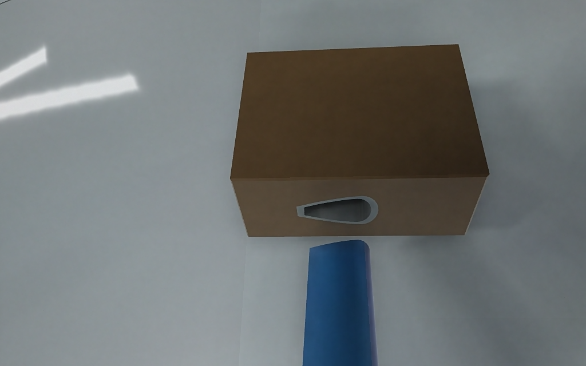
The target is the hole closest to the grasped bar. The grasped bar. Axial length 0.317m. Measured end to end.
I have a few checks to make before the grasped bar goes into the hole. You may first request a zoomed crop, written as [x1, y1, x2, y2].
[220, 126, 460, 366]
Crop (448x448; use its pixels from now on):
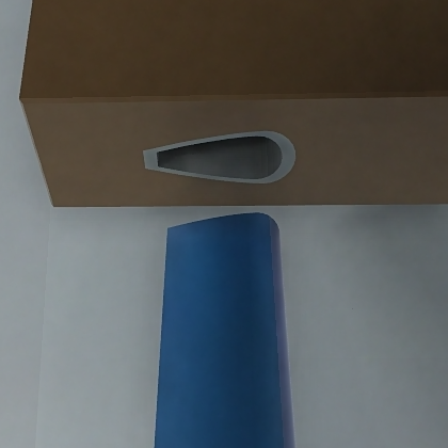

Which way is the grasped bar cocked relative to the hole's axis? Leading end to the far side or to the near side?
Far side

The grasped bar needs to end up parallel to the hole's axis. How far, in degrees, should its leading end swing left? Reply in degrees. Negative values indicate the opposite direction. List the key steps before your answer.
Leading end at (223, 236)
20 mm back along its center line: (224, 378)
If it were straight, that would be at (227, 407)
The difference has a component of 1.8 px left
At about 9.84 px/mm, that's 1.8 / 9.84 = 0.2 mm
Its rear end leans asin(0.2 / 20) = 1° that way, so its leading end points right
Final answer: 1

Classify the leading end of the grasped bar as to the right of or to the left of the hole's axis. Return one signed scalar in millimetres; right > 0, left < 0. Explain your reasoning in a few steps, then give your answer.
Leading end at (223, 236), hole at (219, 158)
Gap along the axis ≈ 9.7 mm
Pushed straight in, it lands at (222, 165)
Its miss has a component of 2.7 px right
Scale that way ≈ 8.22 px/mm
Offset = 2.7 / 8.22 = 0.3 mm
Final answer: 0.3

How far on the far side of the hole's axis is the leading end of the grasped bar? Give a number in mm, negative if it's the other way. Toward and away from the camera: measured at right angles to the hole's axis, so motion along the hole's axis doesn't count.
1.6
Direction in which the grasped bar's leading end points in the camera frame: [0.07, -0.60, 0.80]
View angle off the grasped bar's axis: 45°
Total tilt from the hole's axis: 17°
